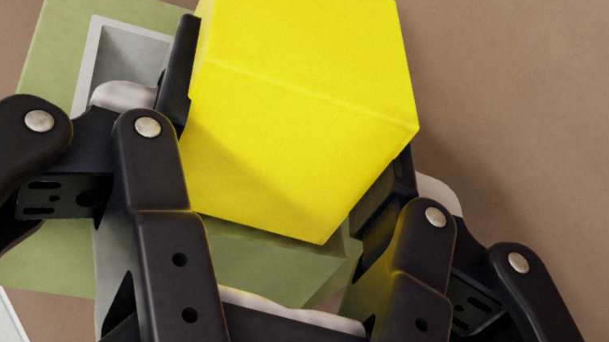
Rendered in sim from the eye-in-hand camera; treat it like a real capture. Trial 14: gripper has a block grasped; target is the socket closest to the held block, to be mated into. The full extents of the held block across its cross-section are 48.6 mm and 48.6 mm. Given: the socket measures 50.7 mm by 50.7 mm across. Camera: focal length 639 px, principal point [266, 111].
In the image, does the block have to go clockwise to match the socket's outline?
No.

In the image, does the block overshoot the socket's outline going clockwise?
Yes.

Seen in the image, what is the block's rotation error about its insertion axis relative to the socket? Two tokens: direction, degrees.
clockwise 6

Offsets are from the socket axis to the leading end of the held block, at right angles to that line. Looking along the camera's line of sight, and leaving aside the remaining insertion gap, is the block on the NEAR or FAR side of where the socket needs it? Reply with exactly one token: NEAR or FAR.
NEAR

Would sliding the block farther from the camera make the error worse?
No

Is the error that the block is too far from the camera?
No

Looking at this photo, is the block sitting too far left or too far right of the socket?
It's sitting too far right.

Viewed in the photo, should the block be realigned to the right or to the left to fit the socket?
Left
